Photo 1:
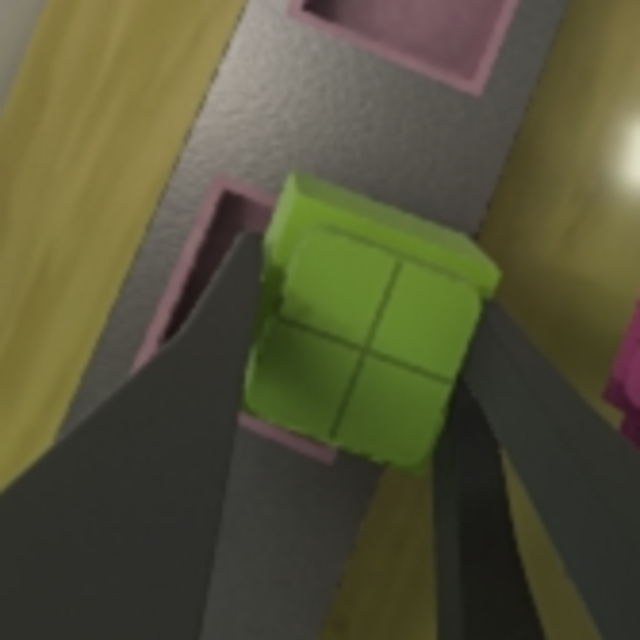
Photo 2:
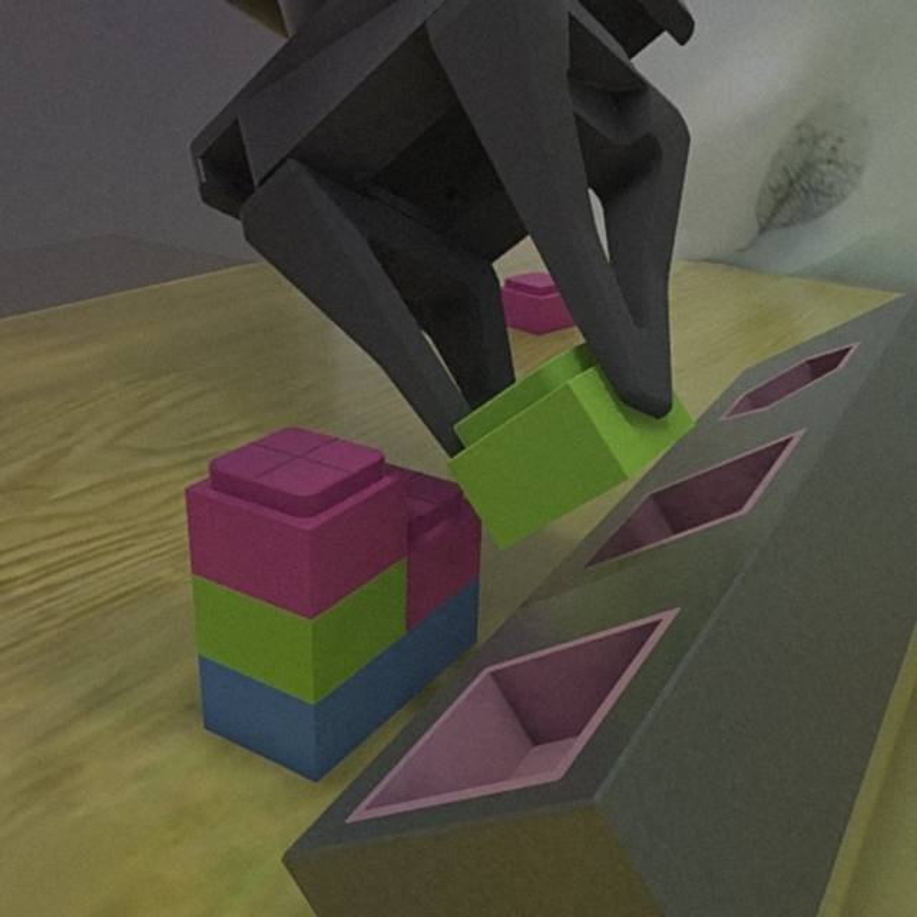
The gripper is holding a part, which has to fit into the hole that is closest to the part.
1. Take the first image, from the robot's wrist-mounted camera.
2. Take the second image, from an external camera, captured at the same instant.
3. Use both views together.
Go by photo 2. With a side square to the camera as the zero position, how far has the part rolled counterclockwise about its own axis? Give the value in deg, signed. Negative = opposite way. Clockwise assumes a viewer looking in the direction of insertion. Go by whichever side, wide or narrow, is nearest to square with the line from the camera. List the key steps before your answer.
Across its leading end, its midline runs from (539, 520) to (665, 449)
Square to the camera, that would run from (527, 531) to (672, 441)
So it's rolled about 32° clockwise
=> -32
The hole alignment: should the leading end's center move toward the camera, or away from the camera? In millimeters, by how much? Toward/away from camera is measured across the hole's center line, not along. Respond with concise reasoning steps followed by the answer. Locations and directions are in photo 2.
Photo 2: leading end at (599, 486), hole at (689, 501)
Photo 1: leading end at (345, 291), hole at (273, 315)
Let g be the gap along the axis, d the offset away from photo 2's camera, and s the offset to the right in photo 2
s ≈ -13.3 mm
In photo 2 it looks 10.5 mm out along the axis: 0.97 g + 0.23 d + 0.01 s = 10.5
In photo 1 it looks -5.3 mm out along the axis: 0.25 g + 0.93 d + 0.27 s = -5.3
Solving: g = 12.2 mm, d = -5.1 mm
=> away, 5.1 mm
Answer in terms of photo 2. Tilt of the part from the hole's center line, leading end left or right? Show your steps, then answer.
Leading end at (599, 486)
20 mm back along its center line: (542, 397)
If it were straight, that would be at (545, 395)
The difference has a component of 4.2 px left
At about 5.35 px/mm, that's 4.2 / 5.35 = 0.8 mm
Its back end leans asin(0.8 / 20) = 2° that way, so its leading end points right
=> right
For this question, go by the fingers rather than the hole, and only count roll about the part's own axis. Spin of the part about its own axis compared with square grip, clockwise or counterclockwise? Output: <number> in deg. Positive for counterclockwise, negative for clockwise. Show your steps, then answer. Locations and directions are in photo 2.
Across its leading end, its midline runs from (539, 520) to (665, 449)
Square in the fingers, that would run from (534, 524) to (669, 446)
So it's rolled about 9° clockwise
=> -9
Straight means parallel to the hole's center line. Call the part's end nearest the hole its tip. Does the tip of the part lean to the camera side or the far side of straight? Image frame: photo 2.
It leans to the camera side, by 6°.
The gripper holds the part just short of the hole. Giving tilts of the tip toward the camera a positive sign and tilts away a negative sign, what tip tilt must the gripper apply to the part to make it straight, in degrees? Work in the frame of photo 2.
-6°
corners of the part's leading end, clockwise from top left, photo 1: (291, 168), (467, 236), (398, 413), (220, 347)
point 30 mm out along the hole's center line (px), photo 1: (266, 370)
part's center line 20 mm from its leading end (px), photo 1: (360, 338)
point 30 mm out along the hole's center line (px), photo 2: (611, 367)
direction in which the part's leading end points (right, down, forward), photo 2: [0.53, 0.85, -0.03]
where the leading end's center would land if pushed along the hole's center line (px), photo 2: (631, 541)
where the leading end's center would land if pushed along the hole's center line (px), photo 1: (341, 276)
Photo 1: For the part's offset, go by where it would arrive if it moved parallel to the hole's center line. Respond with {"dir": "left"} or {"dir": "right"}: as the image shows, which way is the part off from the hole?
{"dir": "right"}
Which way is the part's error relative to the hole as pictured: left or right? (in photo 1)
Right
